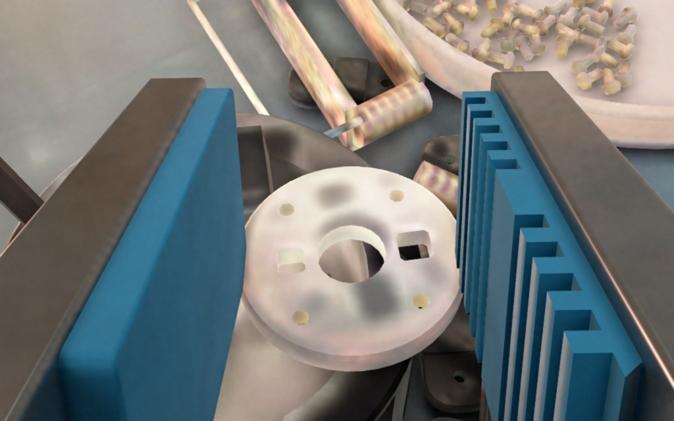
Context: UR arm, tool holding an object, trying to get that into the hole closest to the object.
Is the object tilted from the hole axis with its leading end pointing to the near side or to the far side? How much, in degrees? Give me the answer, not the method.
Near side, 5 degrees
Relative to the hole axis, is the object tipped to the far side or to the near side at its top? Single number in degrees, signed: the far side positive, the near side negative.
5
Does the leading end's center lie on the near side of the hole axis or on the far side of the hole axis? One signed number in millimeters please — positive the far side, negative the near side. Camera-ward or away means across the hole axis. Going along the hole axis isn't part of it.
-3.2
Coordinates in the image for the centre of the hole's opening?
[206, 279]
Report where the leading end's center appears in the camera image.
[351, 267]
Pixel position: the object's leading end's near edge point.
[376, 369]
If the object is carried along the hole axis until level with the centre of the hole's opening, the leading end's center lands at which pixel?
[351, 278]
